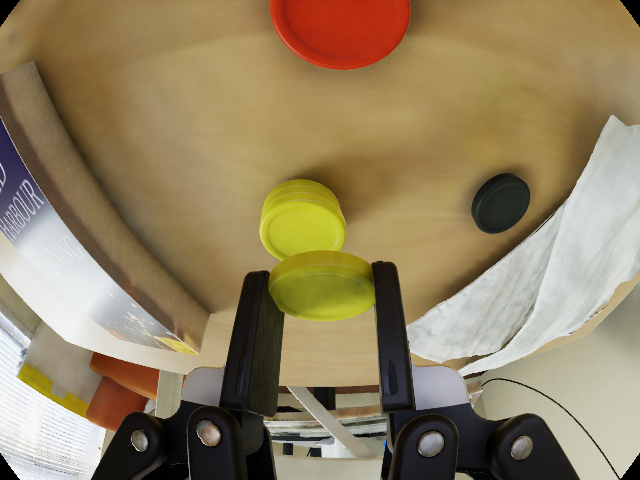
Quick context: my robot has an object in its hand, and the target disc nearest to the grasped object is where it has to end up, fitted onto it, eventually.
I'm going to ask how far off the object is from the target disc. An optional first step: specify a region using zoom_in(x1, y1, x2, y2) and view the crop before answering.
zoom_in(210, 170, 420, 380)
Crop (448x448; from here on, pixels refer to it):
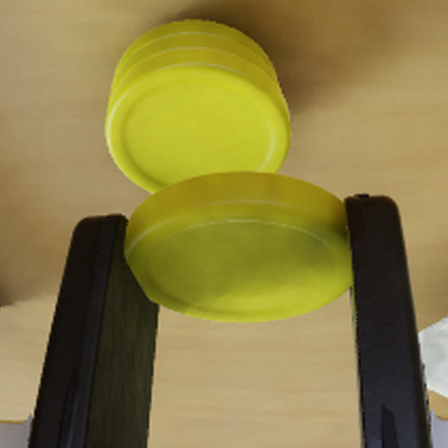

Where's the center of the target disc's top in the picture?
(197, 143)

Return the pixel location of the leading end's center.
(242, 240)

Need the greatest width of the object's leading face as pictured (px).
233 px

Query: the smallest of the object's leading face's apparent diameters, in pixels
125 px

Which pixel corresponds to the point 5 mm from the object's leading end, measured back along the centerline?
(242, 272)

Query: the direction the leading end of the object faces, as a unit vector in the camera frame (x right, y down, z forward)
[0.01, -0.75, 0.66]

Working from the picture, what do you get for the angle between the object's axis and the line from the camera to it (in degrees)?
58°

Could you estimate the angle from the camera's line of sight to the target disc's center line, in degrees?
42°

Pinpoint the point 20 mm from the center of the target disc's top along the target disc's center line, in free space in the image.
(190, 236)

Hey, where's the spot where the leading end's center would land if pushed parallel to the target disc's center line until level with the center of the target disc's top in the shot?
(241, 131)

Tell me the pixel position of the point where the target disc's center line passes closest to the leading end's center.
(189, 252)

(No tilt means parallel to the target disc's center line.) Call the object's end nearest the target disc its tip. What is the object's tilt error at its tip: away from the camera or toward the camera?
The tip is off by 7° toward the camera.

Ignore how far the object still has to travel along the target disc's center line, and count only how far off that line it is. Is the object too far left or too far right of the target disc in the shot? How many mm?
Right, 7.3 mm

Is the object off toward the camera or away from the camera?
toward the camera

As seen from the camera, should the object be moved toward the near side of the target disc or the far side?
far

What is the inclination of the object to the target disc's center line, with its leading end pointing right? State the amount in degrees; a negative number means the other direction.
0
